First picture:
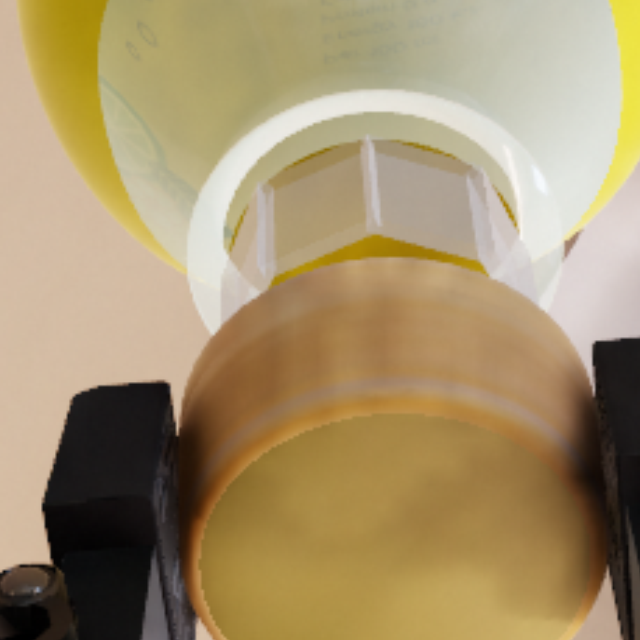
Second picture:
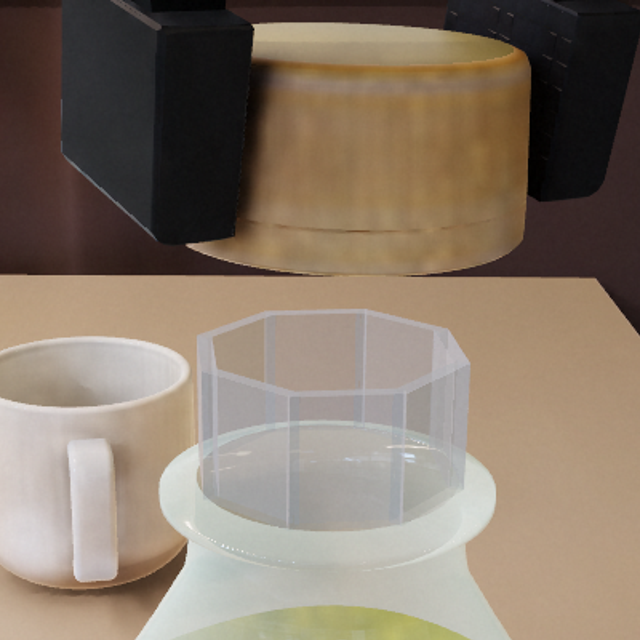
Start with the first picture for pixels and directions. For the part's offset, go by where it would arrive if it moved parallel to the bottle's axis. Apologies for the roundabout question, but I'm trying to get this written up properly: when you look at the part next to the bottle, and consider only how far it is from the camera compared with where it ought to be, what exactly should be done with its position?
Move it farther from the camera
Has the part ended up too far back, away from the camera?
No
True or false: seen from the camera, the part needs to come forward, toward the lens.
False
